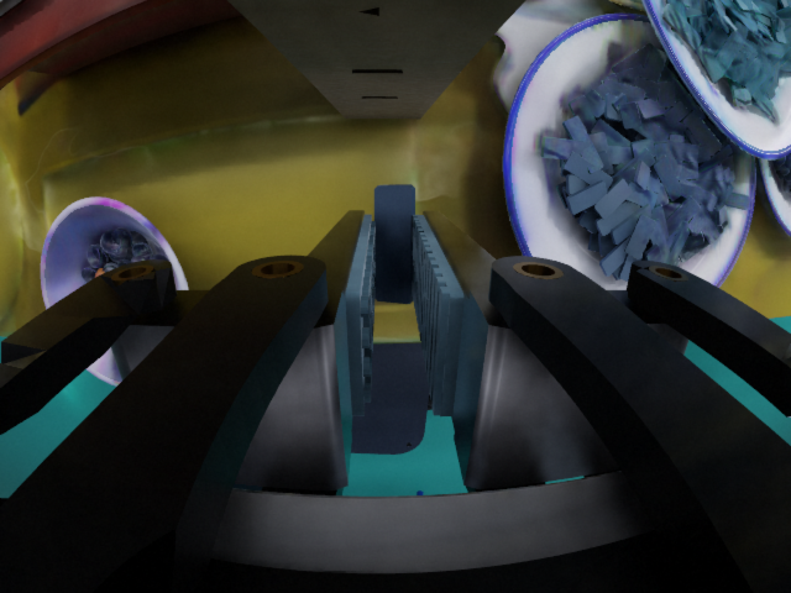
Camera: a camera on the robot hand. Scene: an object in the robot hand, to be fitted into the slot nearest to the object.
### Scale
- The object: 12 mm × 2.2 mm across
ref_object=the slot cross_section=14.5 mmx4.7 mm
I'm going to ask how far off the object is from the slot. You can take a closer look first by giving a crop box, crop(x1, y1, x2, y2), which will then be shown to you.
crop(270, 0, 620, 350)
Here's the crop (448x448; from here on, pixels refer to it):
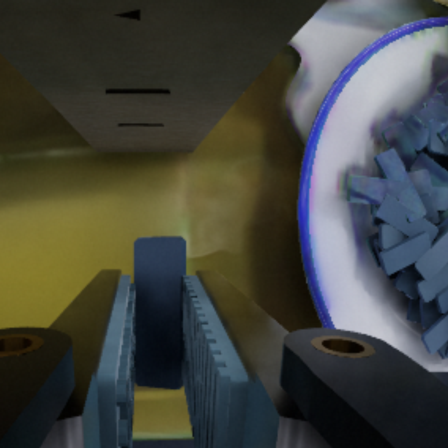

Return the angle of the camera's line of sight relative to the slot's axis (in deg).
77 degrees

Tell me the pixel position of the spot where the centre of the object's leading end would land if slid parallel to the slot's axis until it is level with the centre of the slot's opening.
(160, 91)

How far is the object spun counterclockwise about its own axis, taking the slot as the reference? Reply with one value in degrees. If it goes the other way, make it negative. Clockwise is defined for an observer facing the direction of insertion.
23

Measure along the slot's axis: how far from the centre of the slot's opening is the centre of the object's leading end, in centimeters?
3.27 cm

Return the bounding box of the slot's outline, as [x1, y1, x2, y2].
[105, 88, 170, 94]

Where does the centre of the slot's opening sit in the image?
(137, 91)

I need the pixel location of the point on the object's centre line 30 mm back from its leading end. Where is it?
(158, 369)

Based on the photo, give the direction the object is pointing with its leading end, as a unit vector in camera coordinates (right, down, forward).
[0.00, -0.98, -0.22]

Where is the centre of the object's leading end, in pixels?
(158, 236)

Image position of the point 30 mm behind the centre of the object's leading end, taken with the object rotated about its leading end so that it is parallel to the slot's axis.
(157, 365)

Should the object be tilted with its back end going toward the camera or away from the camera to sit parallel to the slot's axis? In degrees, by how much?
away, 7 degrees

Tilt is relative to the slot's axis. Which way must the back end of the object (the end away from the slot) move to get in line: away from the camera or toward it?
Away from the camera
